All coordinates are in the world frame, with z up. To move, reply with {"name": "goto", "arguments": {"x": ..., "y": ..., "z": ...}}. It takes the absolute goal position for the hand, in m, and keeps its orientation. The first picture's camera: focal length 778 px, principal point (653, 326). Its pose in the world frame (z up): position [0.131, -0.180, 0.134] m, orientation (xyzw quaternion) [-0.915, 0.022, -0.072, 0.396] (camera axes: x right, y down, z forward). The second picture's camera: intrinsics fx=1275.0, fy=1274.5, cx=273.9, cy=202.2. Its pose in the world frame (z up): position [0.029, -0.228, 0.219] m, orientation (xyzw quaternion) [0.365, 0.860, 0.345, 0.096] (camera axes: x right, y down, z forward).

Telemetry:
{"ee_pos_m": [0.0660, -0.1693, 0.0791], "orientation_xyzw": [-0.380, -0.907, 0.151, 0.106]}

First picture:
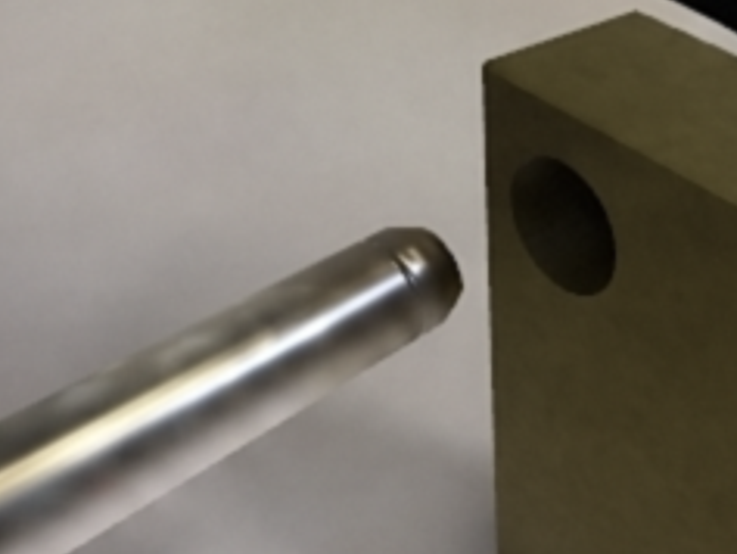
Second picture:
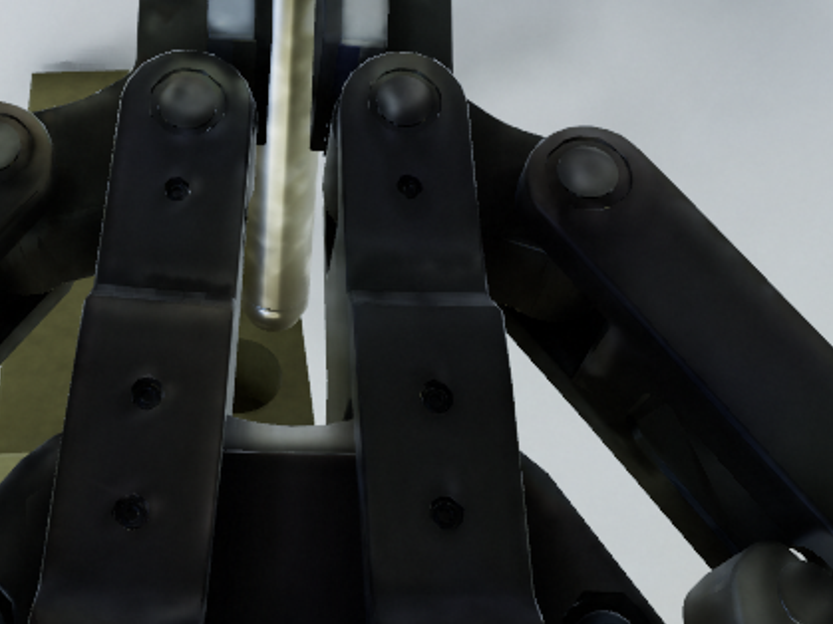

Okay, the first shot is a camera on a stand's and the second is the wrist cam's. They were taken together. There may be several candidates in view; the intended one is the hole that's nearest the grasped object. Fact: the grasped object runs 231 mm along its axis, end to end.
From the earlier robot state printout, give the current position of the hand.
[0.0660, -0.1693, 0.0791]
